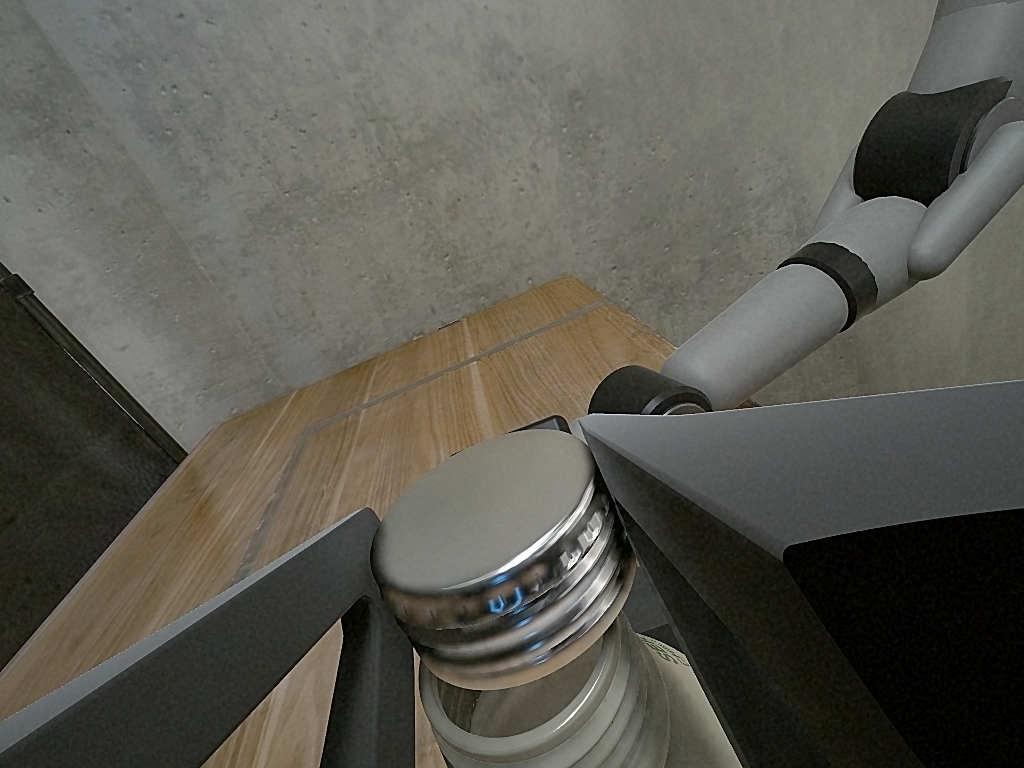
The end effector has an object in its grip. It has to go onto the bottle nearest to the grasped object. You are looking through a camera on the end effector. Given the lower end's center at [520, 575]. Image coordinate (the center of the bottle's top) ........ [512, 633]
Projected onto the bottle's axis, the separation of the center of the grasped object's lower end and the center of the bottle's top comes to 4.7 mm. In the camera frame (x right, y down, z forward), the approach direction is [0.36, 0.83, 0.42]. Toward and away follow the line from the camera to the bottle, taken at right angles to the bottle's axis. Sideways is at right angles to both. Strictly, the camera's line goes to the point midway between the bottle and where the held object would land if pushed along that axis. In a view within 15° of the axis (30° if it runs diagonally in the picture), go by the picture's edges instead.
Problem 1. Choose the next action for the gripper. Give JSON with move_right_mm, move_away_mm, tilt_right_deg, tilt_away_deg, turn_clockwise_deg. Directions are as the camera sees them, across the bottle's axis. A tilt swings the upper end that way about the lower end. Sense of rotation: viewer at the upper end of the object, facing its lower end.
{"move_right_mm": -5.6, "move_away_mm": -4.7, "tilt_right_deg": 0, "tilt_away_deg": -5, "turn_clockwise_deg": 0}
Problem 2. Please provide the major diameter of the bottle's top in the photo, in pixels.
225 px
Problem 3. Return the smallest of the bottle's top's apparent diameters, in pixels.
174 px
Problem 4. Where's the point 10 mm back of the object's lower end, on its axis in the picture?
[496, 529]
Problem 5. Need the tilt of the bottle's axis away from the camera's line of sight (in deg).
41°
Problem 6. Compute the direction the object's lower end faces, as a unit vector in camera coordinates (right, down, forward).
[0.39, 0.86, 0.33]
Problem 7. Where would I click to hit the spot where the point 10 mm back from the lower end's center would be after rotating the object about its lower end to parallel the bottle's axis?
[498, 532]
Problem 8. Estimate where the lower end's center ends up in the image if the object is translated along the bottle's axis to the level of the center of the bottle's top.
[530, 594]
